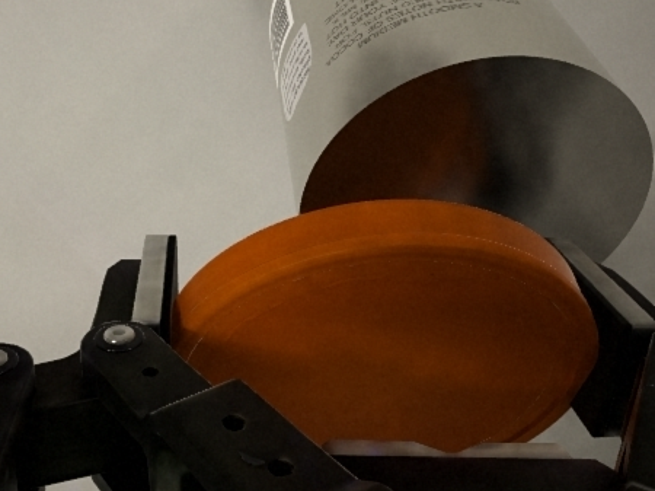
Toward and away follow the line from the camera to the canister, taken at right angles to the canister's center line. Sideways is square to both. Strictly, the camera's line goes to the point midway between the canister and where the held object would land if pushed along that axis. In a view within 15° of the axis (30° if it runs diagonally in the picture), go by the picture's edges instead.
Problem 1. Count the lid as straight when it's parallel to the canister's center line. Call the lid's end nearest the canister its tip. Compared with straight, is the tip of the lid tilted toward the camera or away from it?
The tip is tilted 5° toward the camera.

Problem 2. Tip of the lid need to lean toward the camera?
No

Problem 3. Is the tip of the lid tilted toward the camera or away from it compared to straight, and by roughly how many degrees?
Toward the camera, 5°

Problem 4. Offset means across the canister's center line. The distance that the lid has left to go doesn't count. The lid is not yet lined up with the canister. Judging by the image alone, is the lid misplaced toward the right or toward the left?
Toward the left

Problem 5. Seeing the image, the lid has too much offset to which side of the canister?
The left

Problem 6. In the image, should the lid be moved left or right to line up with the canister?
Right
